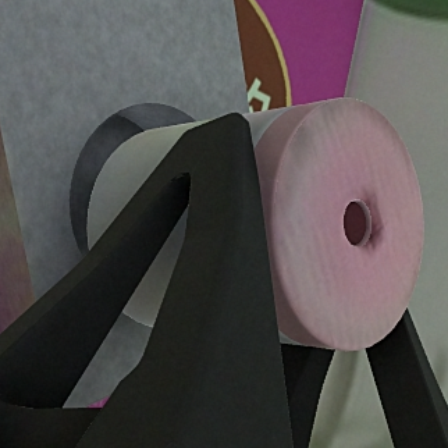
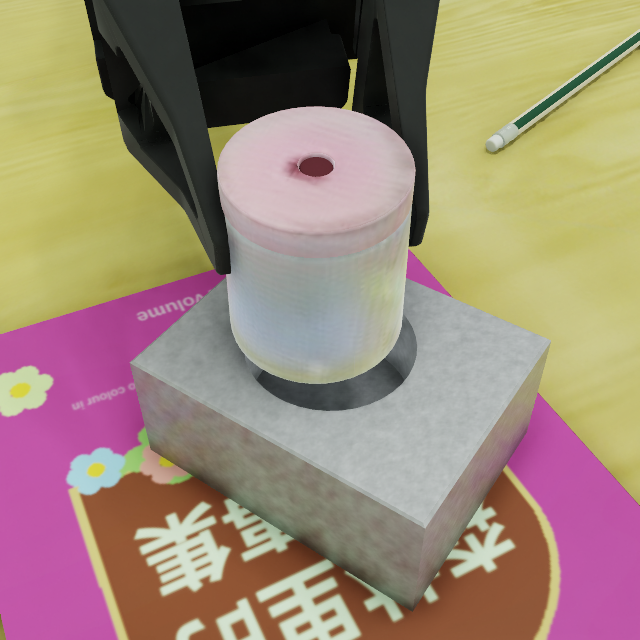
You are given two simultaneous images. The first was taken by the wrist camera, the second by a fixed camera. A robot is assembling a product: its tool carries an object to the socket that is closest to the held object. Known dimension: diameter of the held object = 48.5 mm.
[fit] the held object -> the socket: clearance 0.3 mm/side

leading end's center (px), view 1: (168, 227)
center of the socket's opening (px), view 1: (156, 201)
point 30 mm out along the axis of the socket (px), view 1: (238, 204)
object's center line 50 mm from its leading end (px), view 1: (334, 223)
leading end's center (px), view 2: (316, 317)
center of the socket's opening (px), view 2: (330, 343)
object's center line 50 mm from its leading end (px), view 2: (316, 181)
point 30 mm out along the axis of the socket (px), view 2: (330, 264)
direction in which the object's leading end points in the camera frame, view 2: [0.00, 0.65, 0.76]
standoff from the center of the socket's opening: 5 mm
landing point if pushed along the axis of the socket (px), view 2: (316, 331)
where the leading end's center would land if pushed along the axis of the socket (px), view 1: (155, 226)

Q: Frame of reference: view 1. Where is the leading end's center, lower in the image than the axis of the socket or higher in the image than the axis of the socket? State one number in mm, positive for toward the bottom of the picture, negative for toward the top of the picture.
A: +6

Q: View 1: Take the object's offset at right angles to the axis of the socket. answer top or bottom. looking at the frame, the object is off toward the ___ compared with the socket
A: bottom

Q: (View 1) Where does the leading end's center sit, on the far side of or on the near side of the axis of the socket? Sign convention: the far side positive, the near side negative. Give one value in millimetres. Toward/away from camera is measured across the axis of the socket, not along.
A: 0

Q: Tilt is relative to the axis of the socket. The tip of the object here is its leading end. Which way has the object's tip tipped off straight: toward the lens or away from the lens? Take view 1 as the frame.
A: Toward the lens, by 2°.

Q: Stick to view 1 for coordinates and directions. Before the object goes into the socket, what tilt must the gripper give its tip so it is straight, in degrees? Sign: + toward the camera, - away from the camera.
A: -2°

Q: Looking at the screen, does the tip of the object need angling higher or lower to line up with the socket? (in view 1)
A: Higher

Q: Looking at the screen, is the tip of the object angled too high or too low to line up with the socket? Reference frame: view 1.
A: Too low

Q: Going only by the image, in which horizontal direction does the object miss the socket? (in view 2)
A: Leftward
